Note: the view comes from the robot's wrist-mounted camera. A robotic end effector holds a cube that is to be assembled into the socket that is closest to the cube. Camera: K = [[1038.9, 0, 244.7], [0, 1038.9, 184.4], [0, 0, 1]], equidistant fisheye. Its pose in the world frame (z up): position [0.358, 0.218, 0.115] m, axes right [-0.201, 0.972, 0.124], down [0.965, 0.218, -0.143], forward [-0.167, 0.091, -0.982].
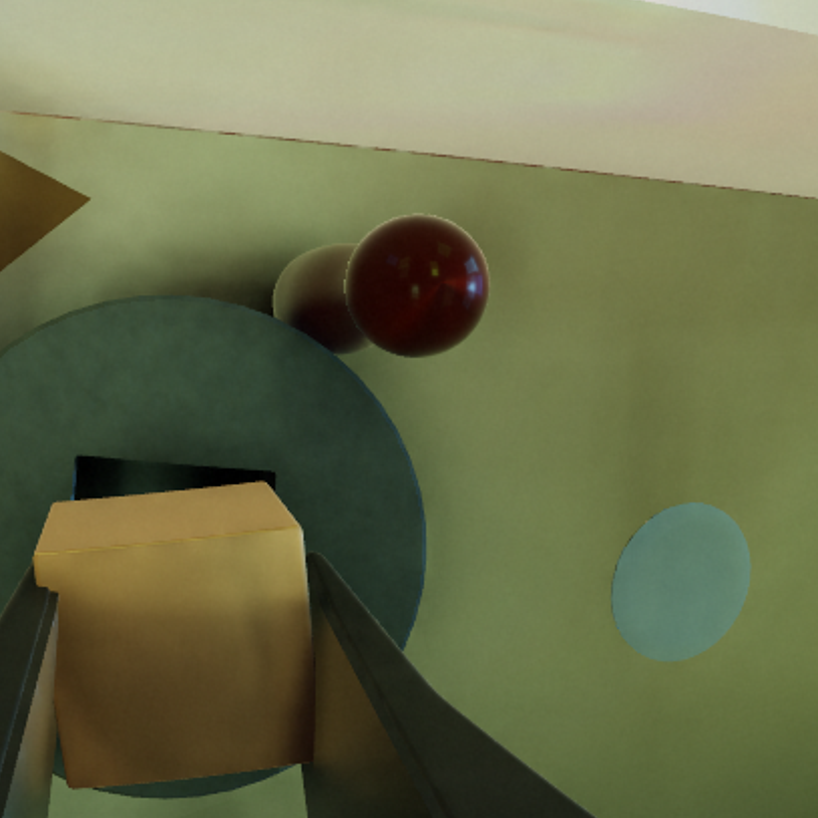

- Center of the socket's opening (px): (168, 560)
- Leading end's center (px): (171, 593)
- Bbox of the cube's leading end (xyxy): [50, 479, 287, 699]
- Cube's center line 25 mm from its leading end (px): (180, 652)
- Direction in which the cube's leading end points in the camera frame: [-0.11, 0.11, 0.99]
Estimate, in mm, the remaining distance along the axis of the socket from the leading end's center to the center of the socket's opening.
Hard to tell from nearly end-on: about 0 to 17 mm. A look from the side would help.
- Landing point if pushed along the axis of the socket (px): (166, 571)
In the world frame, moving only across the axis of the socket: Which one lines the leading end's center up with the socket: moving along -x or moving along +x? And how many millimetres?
-x, 1.8 mm
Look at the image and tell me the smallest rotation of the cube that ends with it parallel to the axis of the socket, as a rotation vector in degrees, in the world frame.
[0, -2, 0]
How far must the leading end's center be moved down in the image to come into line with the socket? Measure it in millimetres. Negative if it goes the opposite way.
-1.8
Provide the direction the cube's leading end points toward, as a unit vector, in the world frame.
[-0.04, 0.01, -1.00]
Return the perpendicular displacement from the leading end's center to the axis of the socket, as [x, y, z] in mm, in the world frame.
[-1.8, -0.1, 0.0]
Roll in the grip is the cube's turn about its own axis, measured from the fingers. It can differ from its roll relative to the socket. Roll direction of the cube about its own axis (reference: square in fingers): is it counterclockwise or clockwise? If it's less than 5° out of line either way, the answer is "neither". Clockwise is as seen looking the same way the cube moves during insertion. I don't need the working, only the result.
Counterclockwise
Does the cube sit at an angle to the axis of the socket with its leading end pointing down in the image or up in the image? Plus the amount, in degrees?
Up, 2°
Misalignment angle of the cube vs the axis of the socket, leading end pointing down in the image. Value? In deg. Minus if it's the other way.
-2
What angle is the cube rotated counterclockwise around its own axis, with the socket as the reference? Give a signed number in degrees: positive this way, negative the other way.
+11
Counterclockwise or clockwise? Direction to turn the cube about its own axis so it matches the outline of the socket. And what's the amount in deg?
Clockwise, 11°
